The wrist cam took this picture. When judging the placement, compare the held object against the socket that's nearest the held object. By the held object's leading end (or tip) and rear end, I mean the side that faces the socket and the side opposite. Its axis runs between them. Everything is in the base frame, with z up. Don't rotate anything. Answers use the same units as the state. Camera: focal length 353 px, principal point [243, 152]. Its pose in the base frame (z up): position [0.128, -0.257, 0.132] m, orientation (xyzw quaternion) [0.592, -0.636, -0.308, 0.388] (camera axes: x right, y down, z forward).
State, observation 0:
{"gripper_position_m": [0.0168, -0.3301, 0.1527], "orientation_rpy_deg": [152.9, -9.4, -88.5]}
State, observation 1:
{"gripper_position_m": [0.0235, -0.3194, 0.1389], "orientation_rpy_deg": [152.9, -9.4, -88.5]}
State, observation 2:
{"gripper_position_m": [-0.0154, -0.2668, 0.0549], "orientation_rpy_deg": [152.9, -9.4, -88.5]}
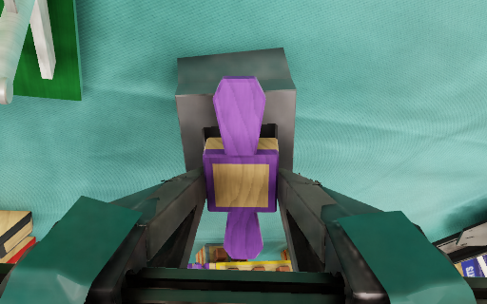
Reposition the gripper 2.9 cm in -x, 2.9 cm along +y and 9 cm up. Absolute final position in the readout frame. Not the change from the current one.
[-0.0444, -0.2378, 0.1449]
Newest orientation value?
[152.9, -9.4, -88.5]
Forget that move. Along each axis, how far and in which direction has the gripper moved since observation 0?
[-0.0322, 0.0633, -0.0978]
